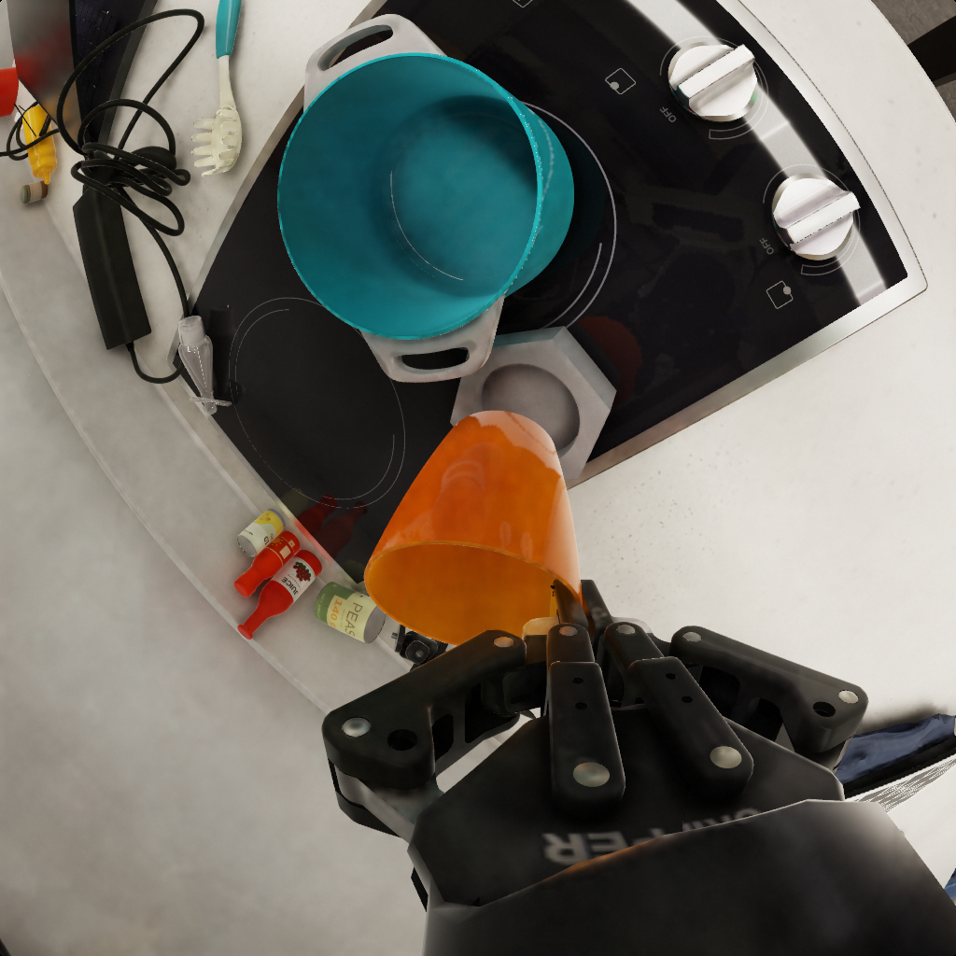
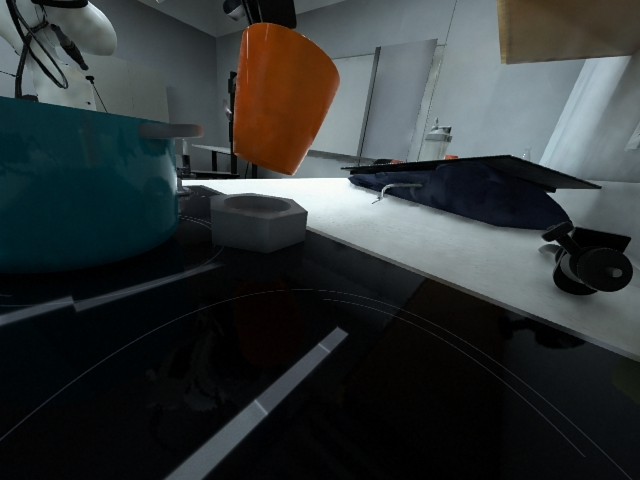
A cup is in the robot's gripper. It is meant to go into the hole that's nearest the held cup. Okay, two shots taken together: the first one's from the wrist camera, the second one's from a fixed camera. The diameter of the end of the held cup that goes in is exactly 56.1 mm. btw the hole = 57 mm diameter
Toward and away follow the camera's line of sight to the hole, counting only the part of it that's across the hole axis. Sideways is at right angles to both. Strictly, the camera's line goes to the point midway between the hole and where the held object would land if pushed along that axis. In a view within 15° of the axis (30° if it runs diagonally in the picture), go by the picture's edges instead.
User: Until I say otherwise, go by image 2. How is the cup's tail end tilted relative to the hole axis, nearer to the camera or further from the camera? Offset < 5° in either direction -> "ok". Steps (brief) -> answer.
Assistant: If it were straight, the cup would be seen about 85° from end-on
It's seen about 95° from end-on
Its tail end leans 95 - 85 = 10° further from the camera, so its leading end points nearer to the camera
Final answer: further
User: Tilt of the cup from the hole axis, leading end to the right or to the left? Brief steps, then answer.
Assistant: Leading end at [264, 165]
50 mm back along its center line: [282, 103]
If it were straight, that would be at [267, 95]
The difference has a component of 15.9 px to the right
At about 1.34 px/mm, that's 15.9 / 1.34 = 11.9 mm
Its tail end leans asin(11.9 / 50) = 14° that way, so its leading end points to the left
Final answer: left
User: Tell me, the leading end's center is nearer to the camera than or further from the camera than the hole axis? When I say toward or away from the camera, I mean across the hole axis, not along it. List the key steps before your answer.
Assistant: Image 2: leading end at [264, 165], hole at [258, 203]
Image 1: leading end at [501, 452], hole at [524, 416]
Let g be the gap along the axis, d the offset away from image 2's camera, and s the offset to the right in image 2
s ≈ 3.5 mm
In image 2 it looks 31.3 mm out along the axis: 0.97 g + 0.24 d = 31.3
In image 1 it looks 0.7 mm across the axis (right is positive): 0.84 d + 0.54 s = 0.7
Solving: g = 32.6 mm, d = -1.4 mm
Final answer: nearer
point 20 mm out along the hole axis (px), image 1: [512, 434]
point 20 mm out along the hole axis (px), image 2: [259, 180]
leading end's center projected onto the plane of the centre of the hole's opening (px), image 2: [262, 203]
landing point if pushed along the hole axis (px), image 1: [522, 422]
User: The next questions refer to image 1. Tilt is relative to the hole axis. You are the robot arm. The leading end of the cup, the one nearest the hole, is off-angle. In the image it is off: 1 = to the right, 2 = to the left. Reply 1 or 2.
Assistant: 2
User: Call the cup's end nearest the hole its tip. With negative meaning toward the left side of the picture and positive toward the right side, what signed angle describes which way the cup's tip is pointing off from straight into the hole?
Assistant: -16°
